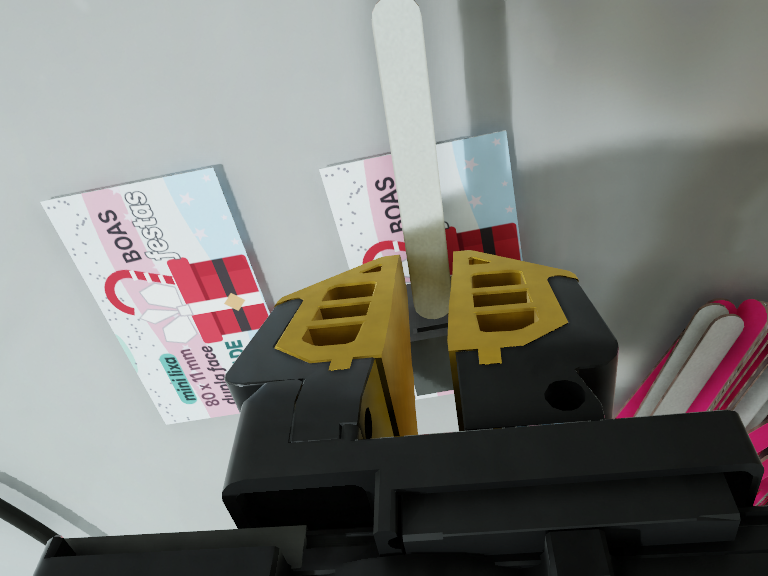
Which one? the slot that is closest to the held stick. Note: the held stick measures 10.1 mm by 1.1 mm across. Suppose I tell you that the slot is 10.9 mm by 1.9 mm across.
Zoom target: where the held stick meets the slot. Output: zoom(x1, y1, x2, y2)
zoom(340, 190, 530, 380)
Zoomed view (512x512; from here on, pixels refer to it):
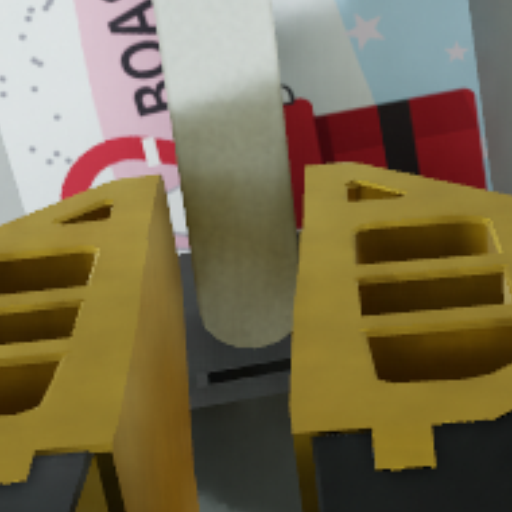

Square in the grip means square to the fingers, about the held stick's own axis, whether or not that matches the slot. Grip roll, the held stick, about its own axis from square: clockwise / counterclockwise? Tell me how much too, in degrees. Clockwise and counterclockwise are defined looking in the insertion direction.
counterclockwise, 3°

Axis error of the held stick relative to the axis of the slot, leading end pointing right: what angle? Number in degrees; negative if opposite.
-4

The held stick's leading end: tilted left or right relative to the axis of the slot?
left

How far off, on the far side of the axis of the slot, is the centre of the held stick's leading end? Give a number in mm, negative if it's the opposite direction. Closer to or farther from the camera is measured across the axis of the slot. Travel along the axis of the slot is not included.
-2.3

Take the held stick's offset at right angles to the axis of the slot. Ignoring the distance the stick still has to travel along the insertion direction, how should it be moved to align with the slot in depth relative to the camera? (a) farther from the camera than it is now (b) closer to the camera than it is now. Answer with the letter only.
a

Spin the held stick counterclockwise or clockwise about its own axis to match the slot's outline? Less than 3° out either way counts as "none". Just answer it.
none

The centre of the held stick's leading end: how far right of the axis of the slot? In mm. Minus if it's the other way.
+0.1
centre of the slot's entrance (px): (260, 369)
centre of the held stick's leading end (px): (256, 344)
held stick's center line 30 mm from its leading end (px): (222, 77)
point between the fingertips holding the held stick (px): (244, 232)
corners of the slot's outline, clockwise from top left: (206, 373), (313, 353), (315, 365), (207, 384)
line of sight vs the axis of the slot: 51°
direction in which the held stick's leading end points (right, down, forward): [0.14, 0.81, 0.57]
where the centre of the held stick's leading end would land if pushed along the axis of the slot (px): (265, 383)
